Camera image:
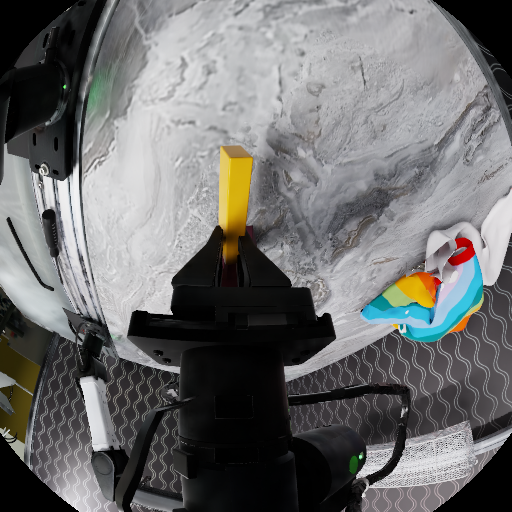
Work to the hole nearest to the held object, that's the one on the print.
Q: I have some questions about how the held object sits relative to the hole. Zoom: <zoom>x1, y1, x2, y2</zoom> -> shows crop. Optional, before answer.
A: <zoom>110, 120, 330, 340</zoom>
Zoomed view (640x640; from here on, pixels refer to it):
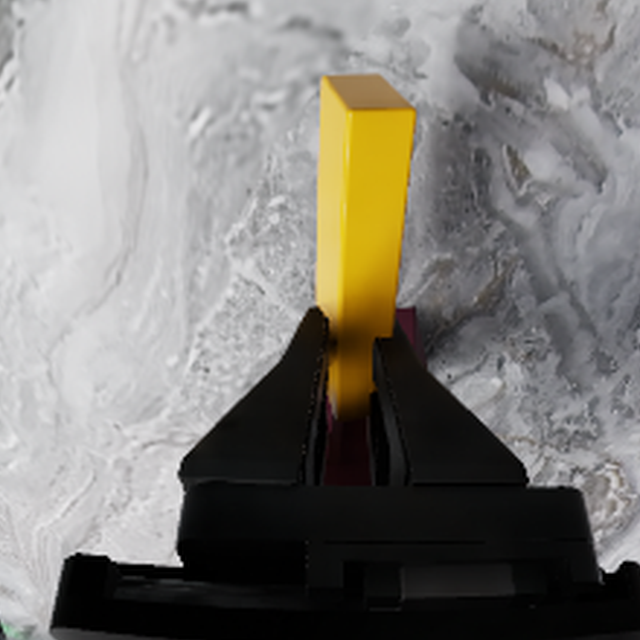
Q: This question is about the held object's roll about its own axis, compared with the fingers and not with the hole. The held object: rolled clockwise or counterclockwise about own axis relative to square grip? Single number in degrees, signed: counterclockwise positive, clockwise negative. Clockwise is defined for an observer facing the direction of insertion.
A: 14.8
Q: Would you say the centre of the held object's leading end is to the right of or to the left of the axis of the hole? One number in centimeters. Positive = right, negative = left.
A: 0.05
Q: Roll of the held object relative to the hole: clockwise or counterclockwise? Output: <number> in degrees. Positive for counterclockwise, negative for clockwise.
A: 18.2
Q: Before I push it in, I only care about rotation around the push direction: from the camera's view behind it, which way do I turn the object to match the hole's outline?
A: Clockwise
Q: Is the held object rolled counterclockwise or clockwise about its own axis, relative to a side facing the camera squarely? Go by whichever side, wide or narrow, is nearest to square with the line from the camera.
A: counterclockwise
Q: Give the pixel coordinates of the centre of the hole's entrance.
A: [360, 423]
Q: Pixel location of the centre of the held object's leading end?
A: [349, 387]
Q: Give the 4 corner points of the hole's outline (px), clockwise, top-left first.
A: [335, 390], [392, 383], [389, 460], [326, 466]
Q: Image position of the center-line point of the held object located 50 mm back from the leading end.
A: [356, 239]
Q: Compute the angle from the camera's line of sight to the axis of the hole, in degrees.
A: 44.9°
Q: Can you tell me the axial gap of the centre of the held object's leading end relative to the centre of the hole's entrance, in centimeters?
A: 1.52 cm
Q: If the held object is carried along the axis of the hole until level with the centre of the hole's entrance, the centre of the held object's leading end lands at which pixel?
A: [361, 421]
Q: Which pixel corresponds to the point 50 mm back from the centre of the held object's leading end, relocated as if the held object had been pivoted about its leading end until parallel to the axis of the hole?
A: [302, 243]
